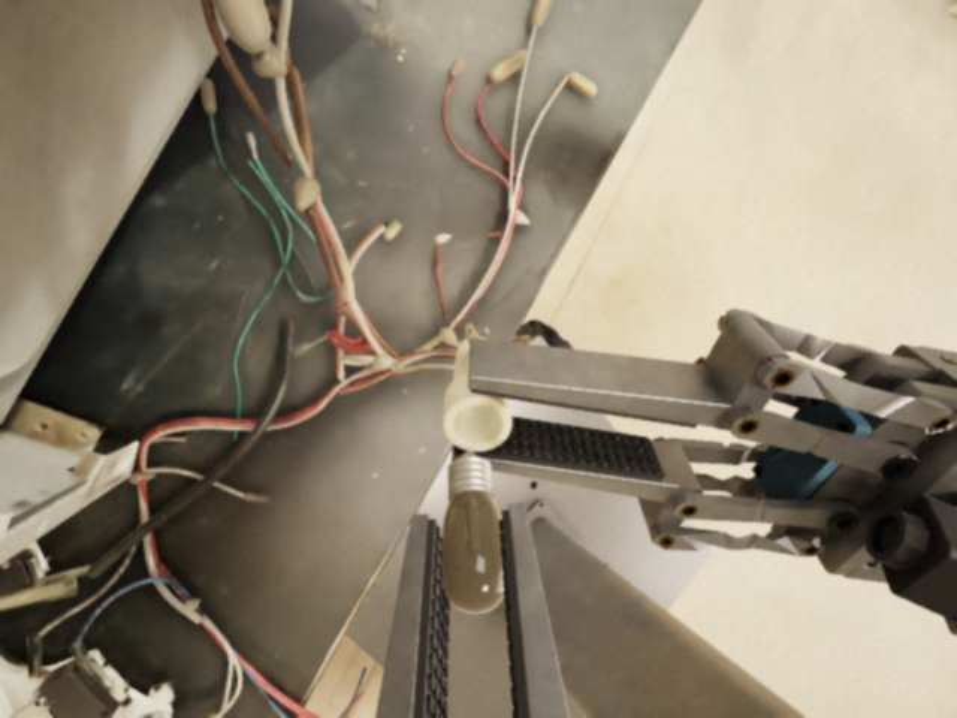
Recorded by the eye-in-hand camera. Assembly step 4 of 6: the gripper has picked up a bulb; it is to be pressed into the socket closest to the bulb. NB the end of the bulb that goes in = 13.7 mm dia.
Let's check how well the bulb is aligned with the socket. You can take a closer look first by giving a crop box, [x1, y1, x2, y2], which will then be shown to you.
[360, 400, 610, 650]
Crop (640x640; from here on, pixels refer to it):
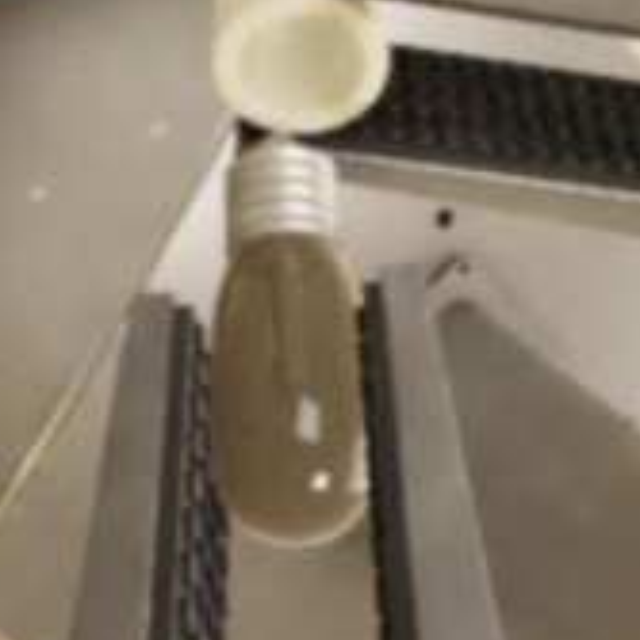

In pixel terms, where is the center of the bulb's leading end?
x=277, y=140

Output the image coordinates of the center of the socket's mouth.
x=300, y=68

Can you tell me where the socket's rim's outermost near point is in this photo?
x=299, y=17

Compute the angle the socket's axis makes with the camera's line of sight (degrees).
38°

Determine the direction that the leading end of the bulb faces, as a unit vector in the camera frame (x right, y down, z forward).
[-0.07, -0.71, 0.70]

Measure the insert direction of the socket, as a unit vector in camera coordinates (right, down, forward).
[-0.02, -0.50, 0.86]

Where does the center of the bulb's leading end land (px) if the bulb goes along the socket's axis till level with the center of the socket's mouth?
x=277, y=132

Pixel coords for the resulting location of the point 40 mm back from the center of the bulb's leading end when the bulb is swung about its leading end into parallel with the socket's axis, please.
x=277, y=425

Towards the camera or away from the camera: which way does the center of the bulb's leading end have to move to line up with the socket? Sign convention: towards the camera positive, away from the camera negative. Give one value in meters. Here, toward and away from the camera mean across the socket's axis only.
0.0100

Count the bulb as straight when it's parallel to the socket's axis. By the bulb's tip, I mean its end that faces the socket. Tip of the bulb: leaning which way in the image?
Left

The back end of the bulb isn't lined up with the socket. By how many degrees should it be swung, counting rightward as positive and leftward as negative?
-3°

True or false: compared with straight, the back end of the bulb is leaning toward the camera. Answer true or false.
false

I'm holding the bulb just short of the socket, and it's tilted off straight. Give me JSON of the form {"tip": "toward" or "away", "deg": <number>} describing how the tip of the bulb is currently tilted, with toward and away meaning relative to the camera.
{"tip": "toward", "deg": 15}

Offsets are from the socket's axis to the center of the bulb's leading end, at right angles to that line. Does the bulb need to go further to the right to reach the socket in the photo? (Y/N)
Y

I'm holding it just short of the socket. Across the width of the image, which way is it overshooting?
To the left.
